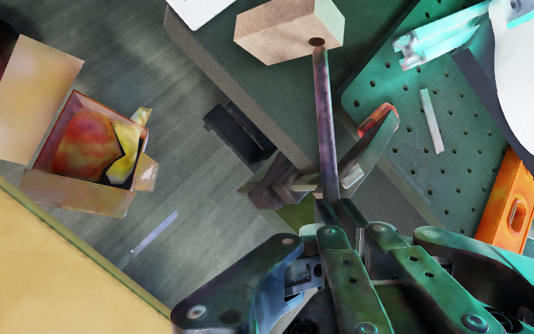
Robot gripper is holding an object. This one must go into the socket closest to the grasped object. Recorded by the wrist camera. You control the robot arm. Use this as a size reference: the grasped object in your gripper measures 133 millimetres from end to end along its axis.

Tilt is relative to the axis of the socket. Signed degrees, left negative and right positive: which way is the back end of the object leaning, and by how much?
+9°

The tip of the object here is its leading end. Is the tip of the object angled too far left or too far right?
Too far left

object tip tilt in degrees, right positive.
-9

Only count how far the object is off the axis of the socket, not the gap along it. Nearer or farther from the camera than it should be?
farther

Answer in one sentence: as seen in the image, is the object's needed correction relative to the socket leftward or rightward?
Its needed correction is leftward.

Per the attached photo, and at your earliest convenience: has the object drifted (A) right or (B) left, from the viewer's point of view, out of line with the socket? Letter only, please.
A

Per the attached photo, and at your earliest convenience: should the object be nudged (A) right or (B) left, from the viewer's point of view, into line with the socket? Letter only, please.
B

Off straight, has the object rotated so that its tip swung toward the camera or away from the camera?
Away from the camera
